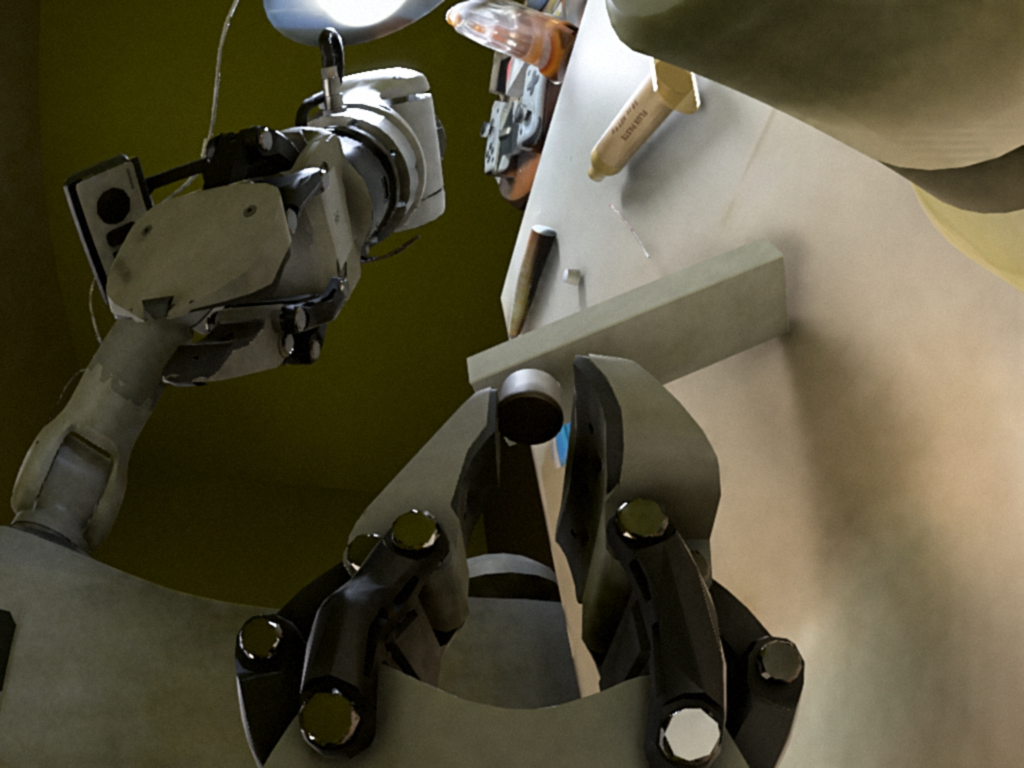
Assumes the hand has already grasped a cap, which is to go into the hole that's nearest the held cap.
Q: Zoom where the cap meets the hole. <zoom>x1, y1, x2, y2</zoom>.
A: <zoom>460, 270, 650, 460</zoom>
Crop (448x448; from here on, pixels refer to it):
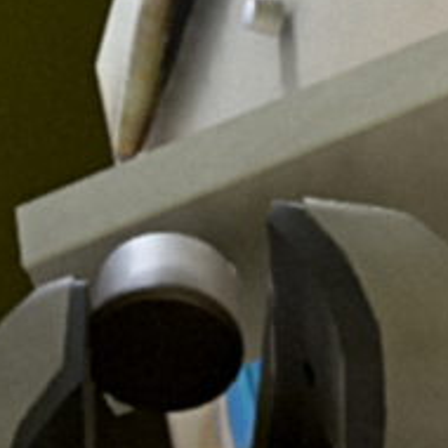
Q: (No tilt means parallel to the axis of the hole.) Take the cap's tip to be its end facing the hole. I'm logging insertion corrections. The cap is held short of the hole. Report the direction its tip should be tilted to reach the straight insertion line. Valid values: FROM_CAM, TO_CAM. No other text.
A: TO_CAM
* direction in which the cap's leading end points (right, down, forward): [0.07, -0.61, 0.79]
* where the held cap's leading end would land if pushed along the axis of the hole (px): [155, 240]
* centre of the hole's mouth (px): [174, 299]
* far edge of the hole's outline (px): [186, 347]
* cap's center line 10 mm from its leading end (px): [162, 351]
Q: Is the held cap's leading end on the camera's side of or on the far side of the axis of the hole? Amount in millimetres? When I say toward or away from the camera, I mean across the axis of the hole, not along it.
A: camera's side, 9.2 mm
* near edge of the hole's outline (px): [161, 248]
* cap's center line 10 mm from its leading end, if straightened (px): [183, 352]
